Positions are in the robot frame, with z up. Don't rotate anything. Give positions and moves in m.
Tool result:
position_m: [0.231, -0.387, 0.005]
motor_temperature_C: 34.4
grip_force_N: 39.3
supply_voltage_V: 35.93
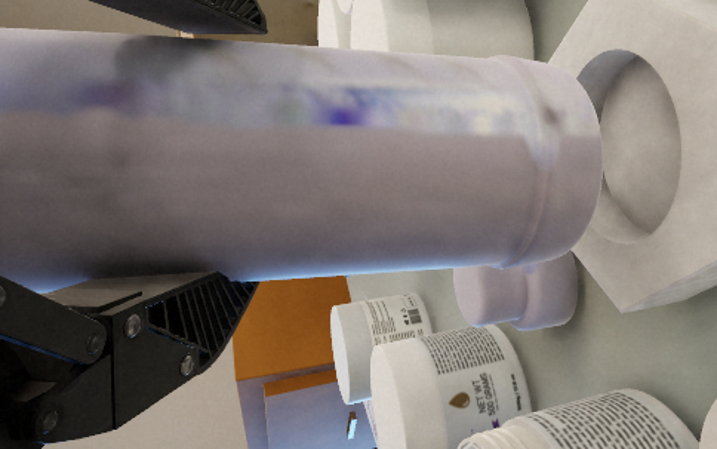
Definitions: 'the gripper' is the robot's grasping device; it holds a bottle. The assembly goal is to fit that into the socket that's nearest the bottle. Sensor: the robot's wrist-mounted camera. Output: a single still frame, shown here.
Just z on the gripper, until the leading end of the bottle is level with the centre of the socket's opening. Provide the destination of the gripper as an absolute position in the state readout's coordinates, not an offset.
[0.231, -0.387, -0.024]
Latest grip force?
39.3 N
